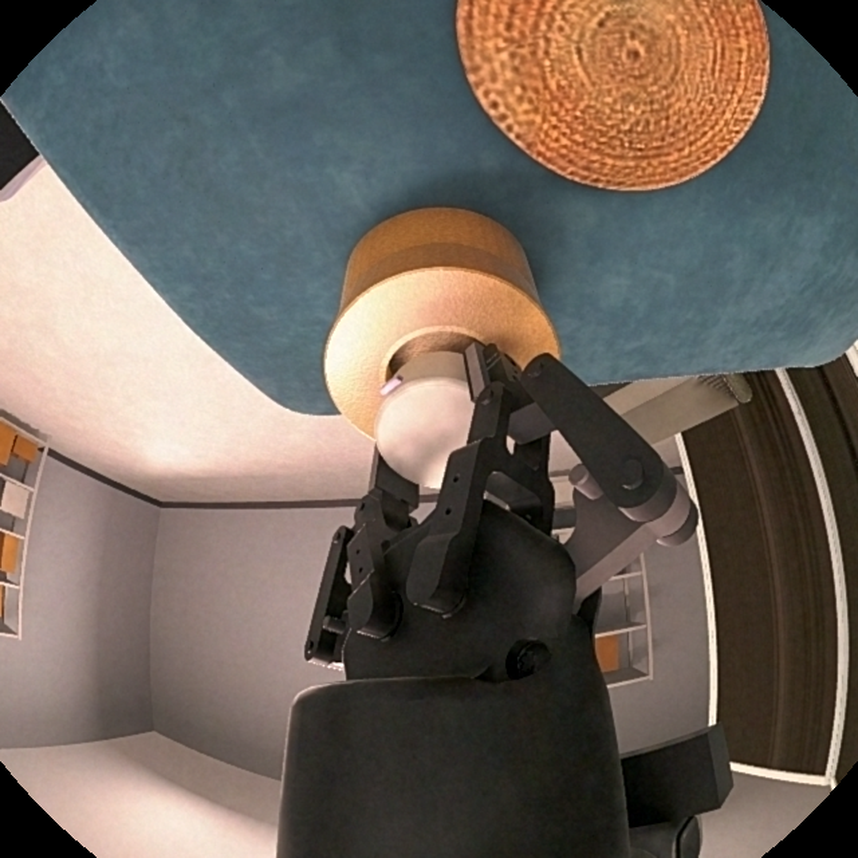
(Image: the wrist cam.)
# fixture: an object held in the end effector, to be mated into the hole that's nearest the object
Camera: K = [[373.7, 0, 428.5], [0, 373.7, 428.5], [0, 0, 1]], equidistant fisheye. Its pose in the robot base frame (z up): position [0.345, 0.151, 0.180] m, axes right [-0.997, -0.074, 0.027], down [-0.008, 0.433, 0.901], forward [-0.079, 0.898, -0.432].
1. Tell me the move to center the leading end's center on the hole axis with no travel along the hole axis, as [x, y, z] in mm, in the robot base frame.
[1.0, -3.3, -1.1]

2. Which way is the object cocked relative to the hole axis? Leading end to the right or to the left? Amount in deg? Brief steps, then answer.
Leading end at (445, 406)
20 mm back along its center line: (441, 431)
If it were straight, that would be at (446, 438)
The difference has a component of 4.8 px to the left
At about 2.41 px/mm, that's 4.8 / 2.41 = 2.0 mm
Its rear end leans asin(2.0 / 20) = 6° that way, so its leading end points to the right
=> Right, 6 degrees

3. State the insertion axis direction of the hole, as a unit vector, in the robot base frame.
[-0.05, 0.31, -0.95]

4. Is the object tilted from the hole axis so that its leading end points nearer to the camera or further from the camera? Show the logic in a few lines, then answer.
If it were straight, the object would be seen about 43° from end-on
It's seen about 31° from end-on
Its rear end leans 43 - 31 = 12° nearer to the camera, so its leading end points further from the camera
=> Further

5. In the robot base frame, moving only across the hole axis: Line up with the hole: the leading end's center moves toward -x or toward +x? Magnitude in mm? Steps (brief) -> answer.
Move to the right ≈ -0.5 mm, along [-0.99, -0.13, 0.01]
Move further from the camera ≈ -3.6 mm, along [-0.12, 0.94, 0.31]
x: -0.5 × -0.99 + -3.6 × -0.12 = 0.9 mm
=> +x, 0.9 mm

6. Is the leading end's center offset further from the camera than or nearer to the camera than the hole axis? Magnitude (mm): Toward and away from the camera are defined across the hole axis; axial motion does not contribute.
Further, 3.6 mm

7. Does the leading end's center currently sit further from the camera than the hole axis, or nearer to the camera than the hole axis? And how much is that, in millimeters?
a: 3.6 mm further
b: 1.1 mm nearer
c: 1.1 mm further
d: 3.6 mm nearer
a

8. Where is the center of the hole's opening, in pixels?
(443, 380)

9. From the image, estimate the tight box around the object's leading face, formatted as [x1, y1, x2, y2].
[387, 351, 505, 453]

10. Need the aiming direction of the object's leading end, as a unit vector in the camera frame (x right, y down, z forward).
[0.12, -0.56, 0.82]

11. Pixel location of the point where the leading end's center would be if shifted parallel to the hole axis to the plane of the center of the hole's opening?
(444, 386)

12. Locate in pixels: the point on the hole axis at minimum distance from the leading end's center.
(443, 400)
